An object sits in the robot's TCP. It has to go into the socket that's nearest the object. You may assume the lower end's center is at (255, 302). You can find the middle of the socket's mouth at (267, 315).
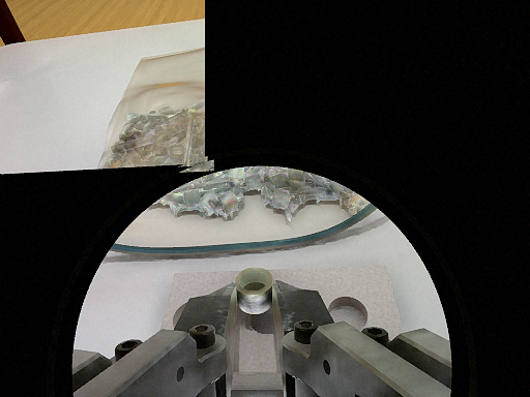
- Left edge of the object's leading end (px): (237, 305)
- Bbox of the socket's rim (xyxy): [248, 298, 287, 334]
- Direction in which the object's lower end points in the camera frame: [0.06, 0.85, 0.52]
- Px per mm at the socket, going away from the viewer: 2.3
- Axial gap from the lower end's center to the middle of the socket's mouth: 7.1 mm
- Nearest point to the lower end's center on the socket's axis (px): (266, 306)
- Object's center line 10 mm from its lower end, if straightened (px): (252, 287)
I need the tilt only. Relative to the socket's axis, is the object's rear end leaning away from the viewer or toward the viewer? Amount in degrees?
10.8 degrees away
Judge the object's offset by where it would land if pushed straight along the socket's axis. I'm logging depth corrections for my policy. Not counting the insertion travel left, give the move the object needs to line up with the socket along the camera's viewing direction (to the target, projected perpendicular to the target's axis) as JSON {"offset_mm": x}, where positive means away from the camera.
{"offset_mm": -2.9}
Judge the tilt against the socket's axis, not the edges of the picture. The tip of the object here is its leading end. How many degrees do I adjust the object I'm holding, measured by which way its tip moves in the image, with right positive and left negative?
4.3°
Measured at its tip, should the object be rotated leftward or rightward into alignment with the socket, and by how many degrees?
Rightward, 4.3°
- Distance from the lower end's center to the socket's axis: 4.5 mm
